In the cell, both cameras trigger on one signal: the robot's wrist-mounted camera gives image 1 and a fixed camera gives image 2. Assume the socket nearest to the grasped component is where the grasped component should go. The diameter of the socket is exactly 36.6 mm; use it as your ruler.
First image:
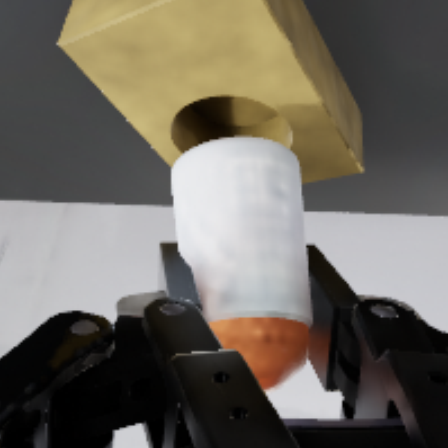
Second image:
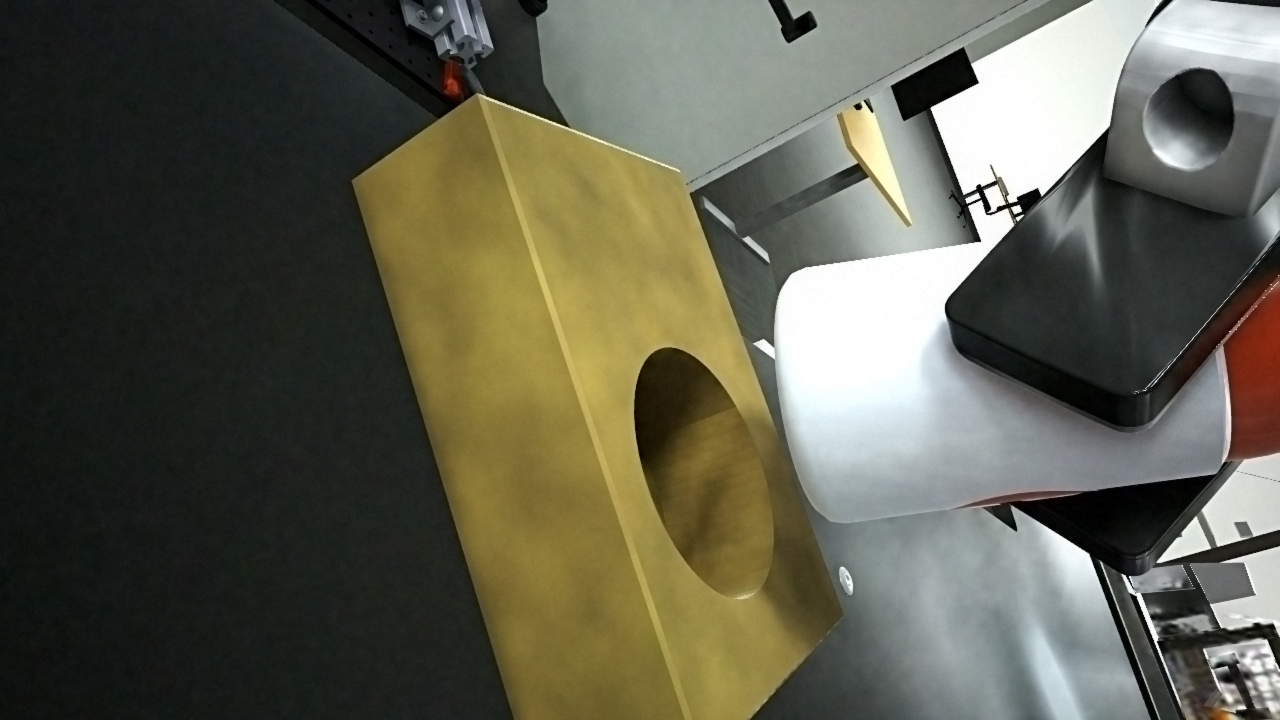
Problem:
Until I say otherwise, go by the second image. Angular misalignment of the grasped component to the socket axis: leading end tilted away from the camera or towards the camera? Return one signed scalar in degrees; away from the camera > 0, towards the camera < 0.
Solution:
-4.4
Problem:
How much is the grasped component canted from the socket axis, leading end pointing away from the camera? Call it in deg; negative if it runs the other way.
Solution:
-4.4
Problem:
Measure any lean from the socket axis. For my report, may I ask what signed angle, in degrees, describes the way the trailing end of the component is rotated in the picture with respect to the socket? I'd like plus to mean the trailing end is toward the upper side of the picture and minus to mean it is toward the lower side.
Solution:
-11.9°
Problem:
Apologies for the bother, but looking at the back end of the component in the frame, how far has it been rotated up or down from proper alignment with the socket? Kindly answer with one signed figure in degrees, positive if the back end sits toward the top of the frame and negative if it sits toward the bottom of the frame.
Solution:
-11.9°
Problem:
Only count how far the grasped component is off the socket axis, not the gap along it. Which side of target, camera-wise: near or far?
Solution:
Far.
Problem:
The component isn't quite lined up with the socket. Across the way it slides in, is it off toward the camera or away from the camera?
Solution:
away
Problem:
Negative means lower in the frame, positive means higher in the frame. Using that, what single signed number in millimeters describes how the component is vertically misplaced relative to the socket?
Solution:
+4.7 mm
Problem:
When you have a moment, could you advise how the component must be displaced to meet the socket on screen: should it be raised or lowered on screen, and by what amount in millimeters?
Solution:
Lowered, 4.7 mm
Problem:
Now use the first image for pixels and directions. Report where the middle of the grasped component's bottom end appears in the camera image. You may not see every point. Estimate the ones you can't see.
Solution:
(233, 165)
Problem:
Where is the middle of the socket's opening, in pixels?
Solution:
(229, 136)
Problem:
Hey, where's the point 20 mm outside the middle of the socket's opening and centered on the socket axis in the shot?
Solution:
(223, 191)
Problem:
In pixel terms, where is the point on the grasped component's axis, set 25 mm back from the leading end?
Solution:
(241, 249)
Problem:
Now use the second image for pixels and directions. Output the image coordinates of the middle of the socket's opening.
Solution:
(710, 467)
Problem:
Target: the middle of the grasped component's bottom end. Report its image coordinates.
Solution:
(807, 396)
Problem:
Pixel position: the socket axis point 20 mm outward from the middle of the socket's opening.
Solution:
(840, 422)
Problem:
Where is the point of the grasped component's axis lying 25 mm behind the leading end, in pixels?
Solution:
(1001, 369)
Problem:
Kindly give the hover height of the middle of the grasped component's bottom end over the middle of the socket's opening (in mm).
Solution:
15.4
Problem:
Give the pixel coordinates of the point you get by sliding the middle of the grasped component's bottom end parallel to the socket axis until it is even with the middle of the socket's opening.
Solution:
(713, 431)
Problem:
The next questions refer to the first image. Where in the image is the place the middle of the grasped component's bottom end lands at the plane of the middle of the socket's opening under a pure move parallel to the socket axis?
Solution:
(237, 123)
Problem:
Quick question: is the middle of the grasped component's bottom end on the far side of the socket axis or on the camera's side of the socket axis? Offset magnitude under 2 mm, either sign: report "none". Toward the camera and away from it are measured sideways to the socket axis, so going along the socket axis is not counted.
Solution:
camera's side
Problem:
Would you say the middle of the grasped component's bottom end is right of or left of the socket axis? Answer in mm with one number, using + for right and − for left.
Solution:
1.9
